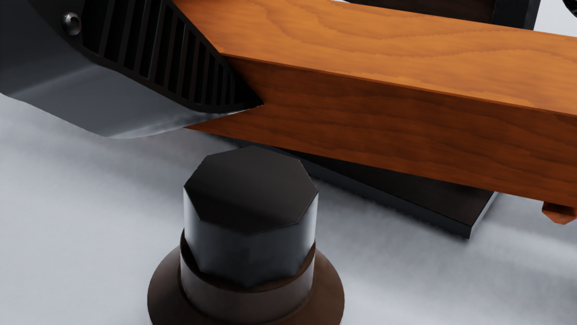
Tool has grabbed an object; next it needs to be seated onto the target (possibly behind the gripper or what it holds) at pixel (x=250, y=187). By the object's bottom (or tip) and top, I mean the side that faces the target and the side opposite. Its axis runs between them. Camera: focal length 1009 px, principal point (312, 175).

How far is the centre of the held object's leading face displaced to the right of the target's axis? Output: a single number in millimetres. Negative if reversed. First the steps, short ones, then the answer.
Bottom at (248, 152), target at (250, 187)
Gap along the axis ≈ 12.3 mm
Pushed straight on, it lands at (247, 192)
Its miss has a component of 2.9 px to the left
Scale that way ≈ 4.19 px/mm
Offset = 2.9 / 4.19 = 0.7 mm
So: -0.7
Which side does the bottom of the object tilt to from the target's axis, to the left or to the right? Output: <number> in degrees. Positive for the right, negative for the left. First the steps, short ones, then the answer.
Bottom at (248, 152)
30 mm back along its center line: (224, 56)
If it were straight, that would be at (251, 44)
The difference has a component of 26.9 px to the left
At about 4.8 px/mm, that's 26.9 / 4.8 = 5.6 mm
Its top leans asin(5.6 / 30) = 11° that way, so its bottom points to the right
So: +11
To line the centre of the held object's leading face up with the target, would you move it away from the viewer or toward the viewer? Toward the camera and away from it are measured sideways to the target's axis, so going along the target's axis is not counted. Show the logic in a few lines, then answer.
Bottom at (248, 152), target at (250, 187)
Gap along the axis ≈ 12.3 mm
Pushed straight on, it lands at (247, 192)
Its miss has a component of 4.7 px toward the viewer
Scale that way ≈ 2.83 px/mm
Offset = 4.7 / 2.83 = 1.7 mm
So: away
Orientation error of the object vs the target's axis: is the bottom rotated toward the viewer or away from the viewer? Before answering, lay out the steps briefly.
If it were straight, the object would be seen about 50° from end-on
It's seen about 43° from end-on
Its top leans 50 - 43 = 7° toward the viewer, so its bottom points away from the viewer
So: away
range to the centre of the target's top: 24.2 cm
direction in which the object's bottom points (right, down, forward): [0.12, 0.65, 0.75]
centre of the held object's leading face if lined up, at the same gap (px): (251, 148)
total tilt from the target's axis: 13°
